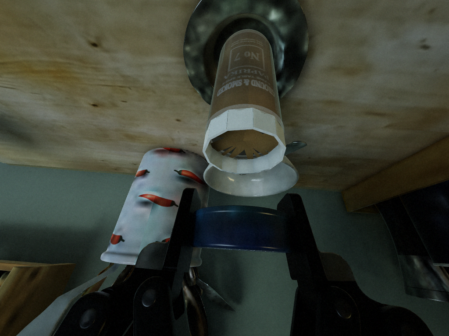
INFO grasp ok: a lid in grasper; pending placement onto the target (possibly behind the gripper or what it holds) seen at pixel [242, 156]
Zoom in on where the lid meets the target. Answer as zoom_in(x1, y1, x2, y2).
zoom_in(120, 20, 350, 250)
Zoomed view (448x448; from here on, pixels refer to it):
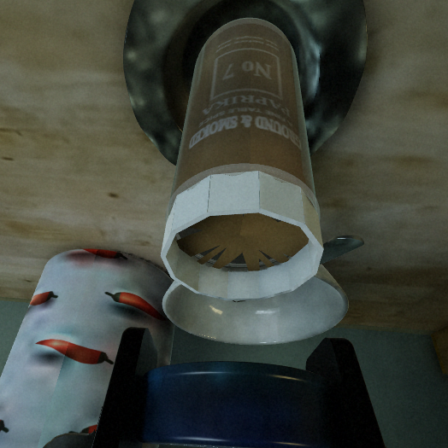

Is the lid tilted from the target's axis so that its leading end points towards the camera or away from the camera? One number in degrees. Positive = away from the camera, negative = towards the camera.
-0.9

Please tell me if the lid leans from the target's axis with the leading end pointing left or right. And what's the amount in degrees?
1.0 deg left

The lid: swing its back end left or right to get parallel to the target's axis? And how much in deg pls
1.0 deg left

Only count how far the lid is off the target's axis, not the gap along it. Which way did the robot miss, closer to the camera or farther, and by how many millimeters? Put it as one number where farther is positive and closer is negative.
+17 mm

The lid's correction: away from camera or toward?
Toward the camera.
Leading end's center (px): (233, 385)
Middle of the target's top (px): (239, 265)
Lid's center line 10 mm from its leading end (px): (232, 422)
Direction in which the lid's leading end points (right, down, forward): [0.05, -0.88, 0.48]
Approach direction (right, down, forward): [0.07, -0.87, 0.49]
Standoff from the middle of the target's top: 31 mm
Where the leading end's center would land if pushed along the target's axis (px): (235, 292)
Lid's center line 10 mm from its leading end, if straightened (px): (232, 422)
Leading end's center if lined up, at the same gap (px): (238, 370)
